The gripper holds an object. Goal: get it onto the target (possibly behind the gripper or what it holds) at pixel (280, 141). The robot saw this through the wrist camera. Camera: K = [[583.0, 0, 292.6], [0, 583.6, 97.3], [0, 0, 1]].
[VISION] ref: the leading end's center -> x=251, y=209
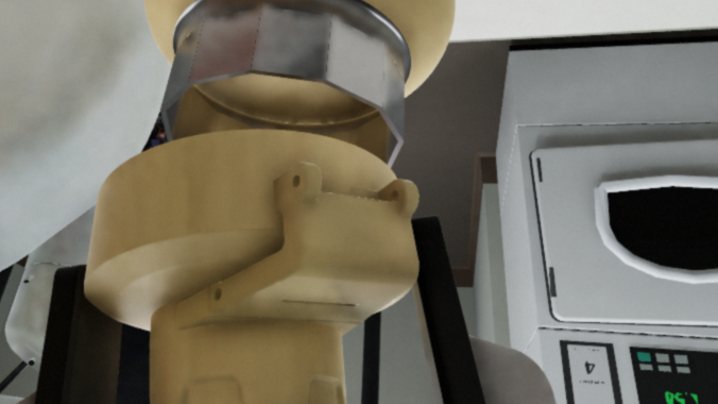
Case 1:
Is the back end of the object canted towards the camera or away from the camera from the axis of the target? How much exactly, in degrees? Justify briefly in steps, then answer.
If it were straight, the object would be seen about 69° from end-on
It's seen about 65° from end-on
Its back end leans 69 - 65 = 4° towards the camera, so its leading end points away from the camera
=> 4° towards

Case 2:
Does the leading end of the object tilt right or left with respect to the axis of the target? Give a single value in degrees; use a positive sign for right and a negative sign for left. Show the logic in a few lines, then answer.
Leading end at x=251, y=209
30 mm back along its center line: x=254, y=345
If it were straight, that would be at x=230, y=346
The difference has a component of 23.4 px right
At about 4.9 px/mm, that's 23.4 / 4.9 = 4.8 mm
Its back end leans asin(4.8 / 30) = 9° that way, so its leading end points left
=> -9

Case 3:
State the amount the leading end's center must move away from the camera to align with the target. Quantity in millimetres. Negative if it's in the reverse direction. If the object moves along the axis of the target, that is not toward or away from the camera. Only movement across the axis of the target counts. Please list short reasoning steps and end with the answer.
Leading end at x=251, y=209, target at x=280, y=141
Gap along the axis ≈ 21.6 mm
Pushed straight on, it lands at x=264, y=128
Its miss has a component of 9.8 px towards the camera
Scale that way ≈ 1.86 px/mm
Offset = 9.8 / 1.86 = 5.3 mm
=> 5.3
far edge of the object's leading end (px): x=247, y=263
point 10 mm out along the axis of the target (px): x=276, y=175
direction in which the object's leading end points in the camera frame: [-0.06, -0.81, 0.58]
